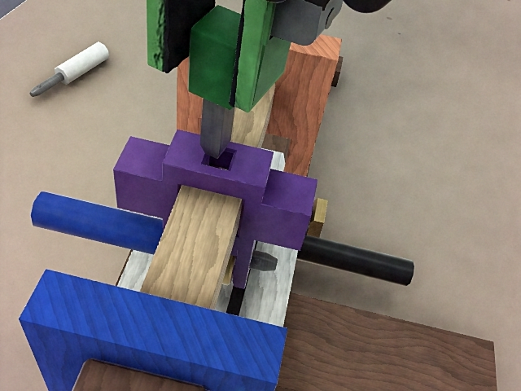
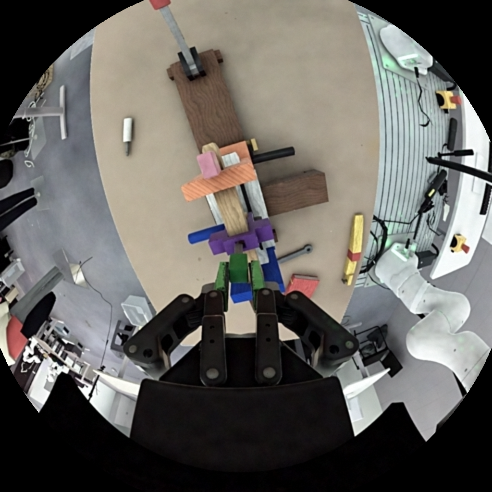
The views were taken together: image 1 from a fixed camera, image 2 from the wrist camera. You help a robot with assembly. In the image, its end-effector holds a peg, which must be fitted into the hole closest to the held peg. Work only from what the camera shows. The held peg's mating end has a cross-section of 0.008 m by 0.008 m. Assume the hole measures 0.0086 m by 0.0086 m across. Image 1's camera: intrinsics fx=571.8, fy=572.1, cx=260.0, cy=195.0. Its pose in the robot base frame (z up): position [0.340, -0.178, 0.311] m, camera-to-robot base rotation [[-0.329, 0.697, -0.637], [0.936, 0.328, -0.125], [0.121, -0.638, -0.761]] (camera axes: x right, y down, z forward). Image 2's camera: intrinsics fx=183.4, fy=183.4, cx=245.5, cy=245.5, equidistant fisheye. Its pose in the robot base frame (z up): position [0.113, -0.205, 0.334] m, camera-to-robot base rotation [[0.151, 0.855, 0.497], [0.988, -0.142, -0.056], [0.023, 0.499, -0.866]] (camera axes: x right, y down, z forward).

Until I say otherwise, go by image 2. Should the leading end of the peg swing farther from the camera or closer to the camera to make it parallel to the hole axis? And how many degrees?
0°
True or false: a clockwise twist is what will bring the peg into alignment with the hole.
False
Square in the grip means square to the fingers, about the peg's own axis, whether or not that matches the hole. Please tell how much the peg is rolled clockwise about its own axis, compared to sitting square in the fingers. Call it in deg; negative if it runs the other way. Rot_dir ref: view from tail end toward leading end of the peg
-1
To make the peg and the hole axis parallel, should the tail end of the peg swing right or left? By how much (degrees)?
0°
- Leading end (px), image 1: [214, 152]
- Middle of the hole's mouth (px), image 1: [219, 157]
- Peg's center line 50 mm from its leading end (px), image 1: [226, 29]
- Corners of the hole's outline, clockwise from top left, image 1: [209, 145], [235, 150], [229, 169], [202, 163]
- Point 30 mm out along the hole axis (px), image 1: [225, 90]
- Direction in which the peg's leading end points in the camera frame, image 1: [-0.13, 0.64, 0.76]
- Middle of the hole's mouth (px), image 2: [240, 244]
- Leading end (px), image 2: [238, 245]
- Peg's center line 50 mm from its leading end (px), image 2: [238, 275]
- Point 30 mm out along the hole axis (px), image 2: [240, 260]
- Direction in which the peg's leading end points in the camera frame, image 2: [-0.03, -0.50, 0.87]
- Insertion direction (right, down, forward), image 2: [-0.02, -0.50, 0.87]
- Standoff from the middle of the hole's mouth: 1 mm
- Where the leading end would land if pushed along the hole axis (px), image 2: [238, 244]
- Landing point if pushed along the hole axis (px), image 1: [214, 154]
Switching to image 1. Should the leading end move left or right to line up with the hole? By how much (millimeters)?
Right, 2 mm
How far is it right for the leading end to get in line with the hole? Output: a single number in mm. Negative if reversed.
2
